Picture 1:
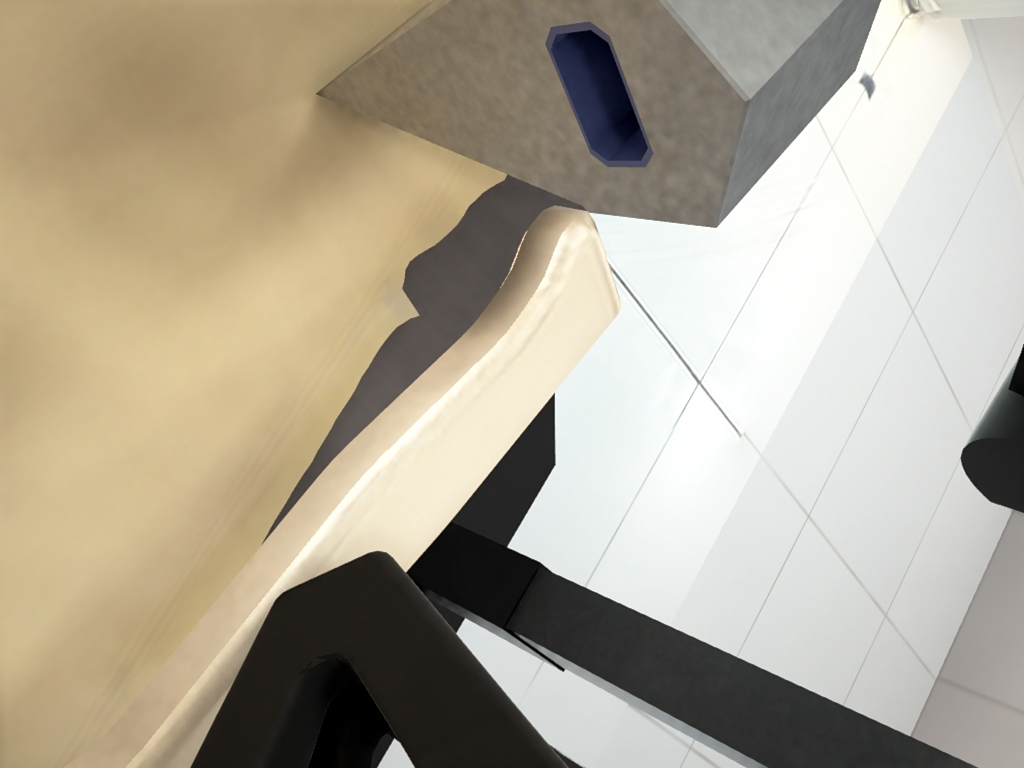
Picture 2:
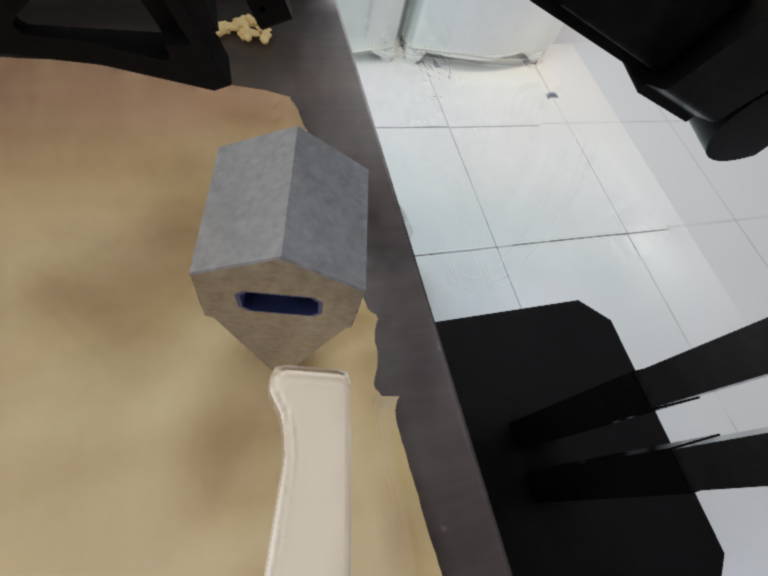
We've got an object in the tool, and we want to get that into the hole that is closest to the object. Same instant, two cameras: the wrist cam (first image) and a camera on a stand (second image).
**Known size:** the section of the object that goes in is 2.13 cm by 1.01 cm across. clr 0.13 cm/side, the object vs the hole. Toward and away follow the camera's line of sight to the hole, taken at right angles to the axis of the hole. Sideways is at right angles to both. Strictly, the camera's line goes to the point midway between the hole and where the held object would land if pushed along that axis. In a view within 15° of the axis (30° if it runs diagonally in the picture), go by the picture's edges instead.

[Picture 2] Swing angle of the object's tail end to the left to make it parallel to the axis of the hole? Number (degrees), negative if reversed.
1.5
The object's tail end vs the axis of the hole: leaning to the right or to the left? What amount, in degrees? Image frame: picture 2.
1.5° right
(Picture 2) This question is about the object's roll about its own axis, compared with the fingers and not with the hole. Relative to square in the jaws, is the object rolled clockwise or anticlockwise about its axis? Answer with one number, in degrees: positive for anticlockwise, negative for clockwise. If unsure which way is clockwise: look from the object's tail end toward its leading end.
-6.6
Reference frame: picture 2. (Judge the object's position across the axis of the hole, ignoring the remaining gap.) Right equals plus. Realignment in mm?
-10.3 mm
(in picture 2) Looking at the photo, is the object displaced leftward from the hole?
No
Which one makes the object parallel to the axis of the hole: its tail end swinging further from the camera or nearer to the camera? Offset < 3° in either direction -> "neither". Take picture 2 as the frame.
neither
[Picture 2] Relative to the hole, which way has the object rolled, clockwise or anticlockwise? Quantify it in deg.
8.9° clockwise
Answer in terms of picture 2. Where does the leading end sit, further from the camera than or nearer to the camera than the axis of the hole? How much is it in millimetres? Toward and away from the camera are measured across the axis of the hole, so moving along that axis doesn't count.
12.5 mm nearer
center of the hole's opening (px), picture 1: [599, 99]
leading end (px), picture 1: [590, 253]
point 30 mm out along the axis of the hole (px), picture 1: [479, 214]
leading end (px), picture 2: [310, 370]
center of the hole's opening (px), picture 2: [280, 304]
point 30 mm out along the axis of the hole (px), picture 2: [268, 402]
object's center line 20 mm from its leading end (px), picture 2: [306, 450]
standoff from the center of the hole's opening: 24.0 mm
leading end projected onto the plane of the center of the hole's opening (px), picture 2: [317, 289]
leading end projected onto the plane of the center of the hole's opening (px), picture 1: [681, 158]
